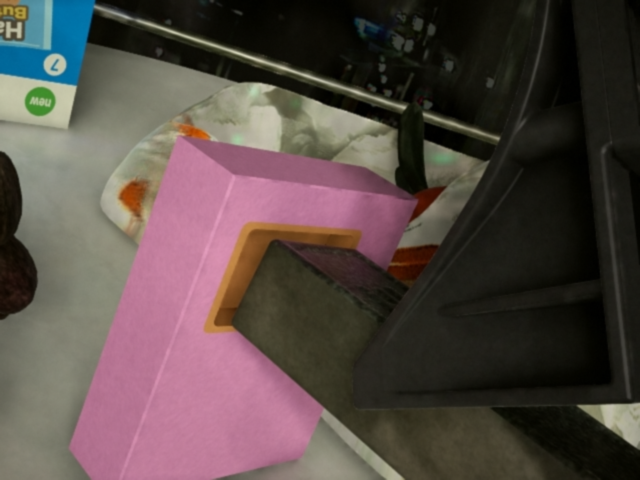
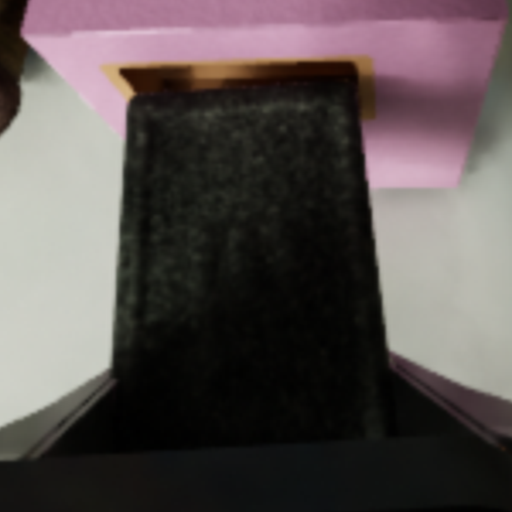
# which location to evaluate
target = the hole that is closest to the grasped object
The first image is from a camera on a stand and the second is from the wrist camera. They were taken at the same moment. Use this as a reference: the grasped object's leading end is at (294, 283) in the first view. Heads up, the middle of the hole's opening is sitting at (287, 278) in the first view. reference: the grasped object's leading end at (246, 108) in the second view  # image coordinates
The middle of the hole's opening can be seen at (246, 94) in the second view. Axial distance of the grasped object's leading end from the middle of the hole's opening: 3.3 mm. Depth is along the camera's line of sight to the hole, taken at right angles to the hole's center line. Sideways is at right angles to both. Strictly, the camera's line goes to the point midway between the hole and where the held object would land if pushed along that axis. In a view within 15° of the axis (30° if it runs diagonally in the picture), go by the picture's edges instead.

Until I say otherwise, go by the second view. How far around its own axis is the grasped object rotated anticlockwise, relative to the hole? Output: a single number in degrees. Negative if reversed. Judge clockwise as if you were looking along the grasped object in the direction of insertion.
-5
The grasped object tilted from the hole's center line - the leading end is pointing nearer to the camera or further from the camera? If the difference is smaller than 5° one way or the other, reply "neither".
neither
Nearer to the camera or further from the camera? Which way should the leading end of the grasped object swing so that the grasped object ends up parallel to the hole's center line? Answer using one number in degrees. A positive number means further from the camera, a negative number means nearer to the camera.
1
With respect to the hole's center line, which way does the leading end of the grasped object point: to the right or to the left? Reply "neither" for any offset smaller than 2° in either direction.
Left
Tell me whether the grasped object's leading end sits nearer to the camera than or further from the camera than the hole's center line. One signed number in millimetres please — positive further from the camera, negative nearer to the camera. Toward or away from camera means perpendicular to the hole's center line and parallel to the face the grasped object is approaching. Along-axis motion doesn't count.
0
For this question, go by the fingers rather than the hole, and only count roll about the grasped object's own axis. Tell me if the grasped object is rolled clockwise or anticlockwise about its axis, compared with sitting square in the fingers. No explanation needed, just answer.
Anticlockwise
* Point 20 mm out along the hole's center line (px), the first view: (326, 309)
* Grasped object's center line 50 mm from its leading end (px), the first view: (405, 370)
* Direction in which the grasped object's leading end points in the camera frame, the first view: [-0.68, -0.49, 0.54]
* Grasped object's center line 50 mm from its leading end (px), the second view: (254, 375)
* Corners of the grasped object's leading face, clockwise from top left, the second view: (126, 90), (355, 75), (349, 122), (154, 135)
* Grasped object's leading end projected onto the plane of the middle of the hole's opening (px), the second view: (247, 93)
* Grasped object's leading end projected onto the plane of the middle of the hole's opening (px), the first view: (288, 278)
